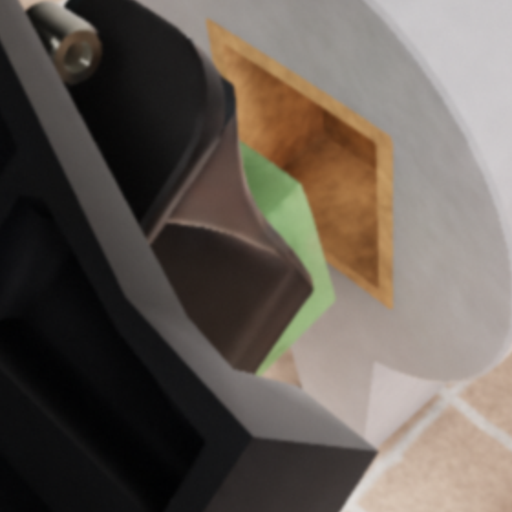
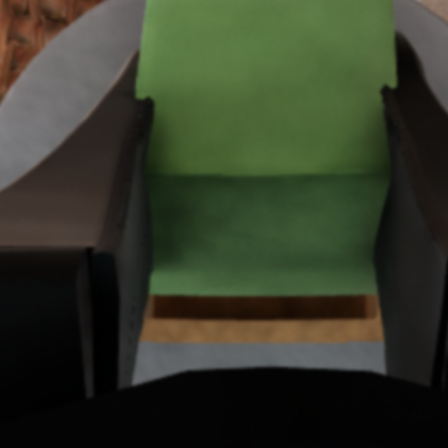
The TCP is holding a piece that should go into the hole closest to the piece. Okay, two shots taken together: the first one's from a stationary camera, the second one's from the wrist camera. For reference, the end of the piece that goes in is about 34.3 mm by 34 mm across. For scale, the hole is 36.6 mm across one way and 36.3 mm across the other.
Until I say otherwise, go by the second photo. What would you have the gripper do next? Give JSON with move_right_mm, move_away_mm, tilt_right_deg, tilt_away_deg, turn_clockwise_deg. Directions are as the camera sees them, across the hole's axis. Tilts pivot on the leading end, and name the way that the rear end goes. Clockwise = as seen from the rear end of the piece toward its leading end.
{"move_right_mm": -0.6, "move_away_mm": 2.2, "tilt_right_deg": 2, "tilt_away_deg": -10, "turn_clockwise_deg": 0}
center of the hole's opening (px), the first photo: [302, 169]
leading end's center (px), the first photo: [252, 193]
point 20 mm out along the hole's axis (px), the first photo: [215, 234]
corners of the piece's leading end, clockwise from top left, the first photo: [156, 81], [303, 181], [341, 297], [214, 203]
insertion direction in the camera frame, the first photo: [0.72, -0.58, 0.38]
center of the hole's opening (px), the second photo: [264, 206]
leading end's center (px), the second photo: [268, 194]
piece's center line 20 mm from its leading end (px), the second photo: [268, 121]
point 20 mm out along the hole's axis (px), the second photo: [266, 158]
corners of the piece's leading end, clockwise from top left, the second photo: [166, 101], [375, 104], [381, 298], [147, 297]
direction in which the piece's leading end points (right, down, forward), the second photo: [-0.07, 0.64, 0.76]
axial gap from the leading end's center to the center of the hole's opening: 11 mm
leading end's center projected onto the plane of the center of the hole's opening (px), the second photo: [267, 219]
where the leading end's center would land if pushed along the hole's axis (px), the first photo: [299, 159]
